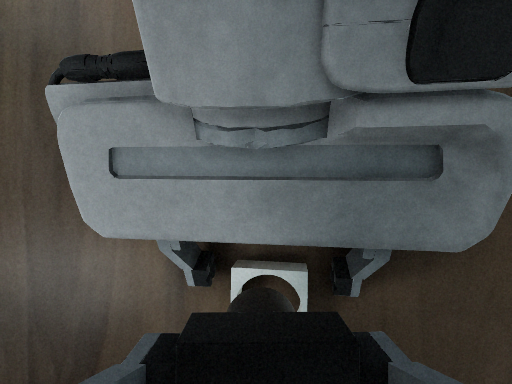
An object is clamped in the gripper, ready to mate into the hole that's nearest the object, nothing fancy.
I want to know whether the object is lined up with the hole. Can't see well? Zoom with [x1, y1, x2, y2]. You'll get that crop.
[190, 204, 370, 384]
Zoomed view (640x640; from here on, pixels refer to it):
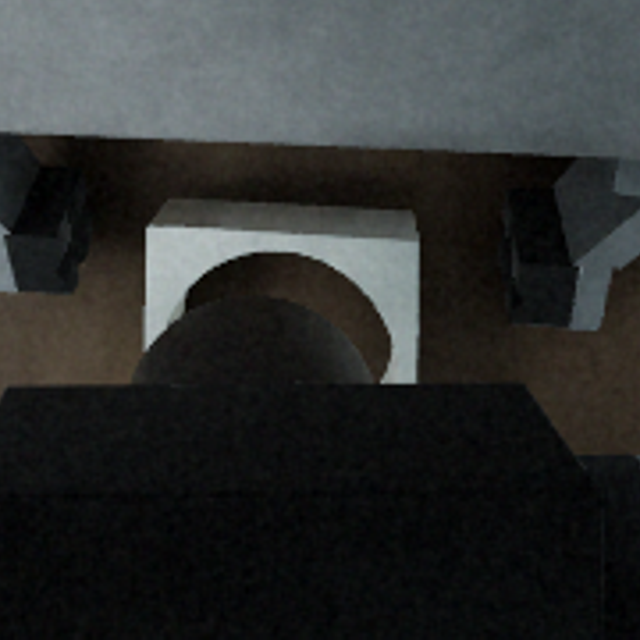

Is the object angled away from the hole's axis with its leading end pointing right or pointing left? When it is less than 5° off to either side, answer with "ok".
left

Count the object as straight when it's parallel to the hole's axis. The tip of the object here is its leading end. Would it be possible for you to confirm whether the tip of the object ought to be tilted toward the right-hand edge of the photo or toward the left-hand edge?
It ought to be tilted toward the right-hand edge.

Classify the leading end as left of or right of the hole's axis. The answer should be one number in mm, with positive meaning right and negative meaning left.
-2

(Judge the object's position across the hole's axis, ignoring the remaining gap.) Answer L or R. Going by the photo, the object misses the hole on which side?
L

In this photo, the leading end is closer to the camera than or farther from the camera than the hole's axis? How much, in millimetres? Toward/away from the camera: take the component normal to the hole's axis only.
closer, 6 mm

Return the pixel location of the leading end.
[251, 421]

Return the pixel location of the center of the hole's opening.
[277, 370]

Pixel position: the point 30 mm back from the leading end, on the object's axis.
[258, 560]

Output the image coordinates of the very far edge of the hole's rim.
[251, 484]

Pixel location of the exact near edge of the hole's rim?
[303, 254]

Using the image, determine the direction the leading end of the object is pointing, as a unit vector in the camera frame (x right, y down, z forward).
[-0.01, 0.00, 1.00]

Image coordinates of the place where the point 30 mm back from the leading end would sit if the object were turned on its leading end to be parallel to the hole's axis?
[218, 557]

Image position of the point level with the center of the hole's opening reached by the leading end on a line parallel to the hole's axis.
[272, 334]
